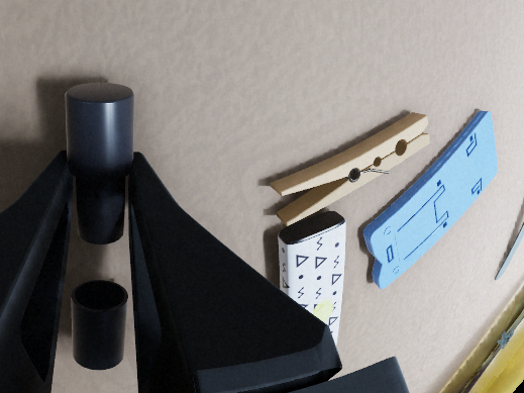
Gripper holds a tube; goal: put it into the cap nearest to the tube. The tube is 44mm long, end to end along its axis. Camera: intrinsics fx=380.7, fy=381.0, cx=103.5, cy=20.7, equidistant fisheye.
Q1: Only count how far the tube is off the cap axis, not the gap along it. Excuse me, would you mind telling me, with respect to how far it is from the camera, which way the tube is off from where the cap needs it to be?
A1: Too far from the camera
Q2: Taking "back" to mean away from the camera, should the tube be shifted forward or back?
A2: forward
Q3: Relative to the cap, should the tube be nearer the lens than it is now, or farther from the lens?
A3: Nearer
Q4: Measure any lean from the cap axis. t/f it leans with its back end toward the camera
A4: true
